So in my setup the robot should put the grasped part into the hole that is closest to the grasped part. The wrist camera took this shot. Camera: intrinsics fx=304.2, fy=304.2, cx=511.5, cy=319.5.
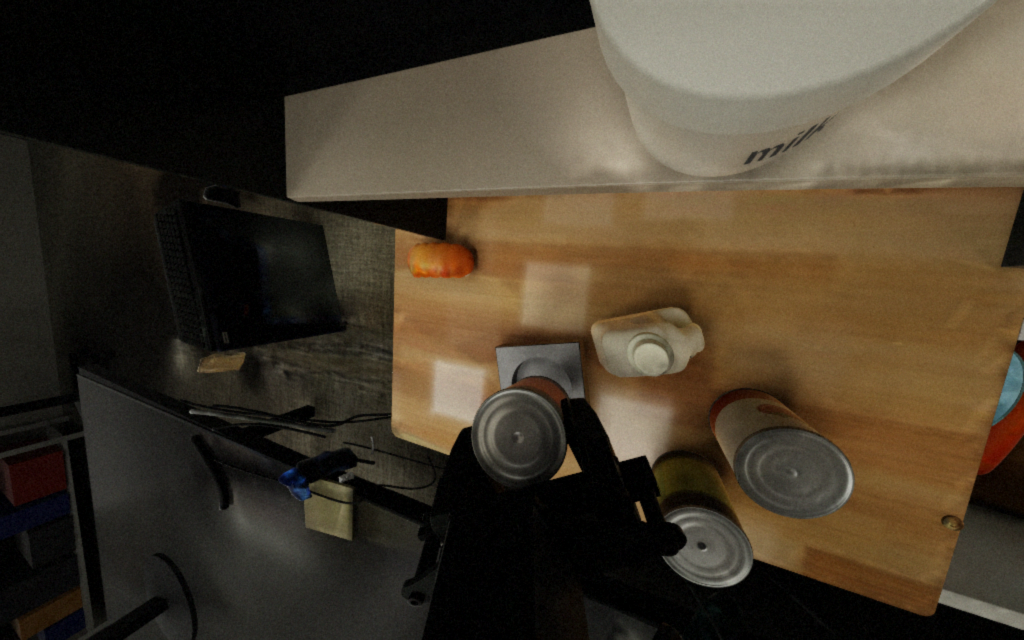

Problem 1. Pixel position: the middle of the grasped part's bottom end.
(537, 410)
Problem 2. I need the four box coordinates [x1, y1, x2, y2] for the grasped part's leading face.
[504, 375, 572, 445]
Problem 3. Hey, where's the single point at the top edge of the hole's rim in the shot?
(540, 357)
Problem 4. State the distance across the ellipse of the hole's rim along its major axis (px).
64
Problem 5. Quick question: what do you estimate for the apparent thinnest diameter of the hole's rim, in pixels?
57
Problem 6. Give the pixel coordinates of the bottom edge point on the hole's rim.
(540, 418)
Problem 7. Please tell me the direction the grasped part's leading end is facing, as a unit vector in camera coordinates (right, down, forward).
[0.23, 0.09, 0.97]
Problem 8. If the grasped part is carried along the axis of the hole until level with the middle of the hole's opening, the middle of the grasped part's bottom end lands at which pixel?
(552, 391)
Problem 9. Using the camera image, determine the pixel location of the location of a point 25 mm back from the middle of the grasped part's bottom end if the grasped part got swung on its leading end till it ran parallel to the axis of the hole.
(524, 426)
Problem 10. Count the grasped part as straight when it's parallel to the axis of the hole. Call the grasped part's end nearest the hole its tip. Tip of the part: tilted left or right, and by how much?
Left by 9°
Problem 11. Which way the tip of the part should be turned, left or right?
It should be turned to the right.
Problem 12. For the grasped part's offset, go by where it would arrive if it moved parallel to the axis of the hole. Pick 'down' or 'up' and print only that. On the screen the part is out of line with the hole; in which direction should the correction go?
up
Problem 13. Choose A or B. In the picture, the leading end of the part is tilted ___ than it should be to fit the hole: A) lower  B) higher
A
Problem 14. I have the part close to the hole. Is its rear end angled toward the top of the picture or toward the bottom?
Top
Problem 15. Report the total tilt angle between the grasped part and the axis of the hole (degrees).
14
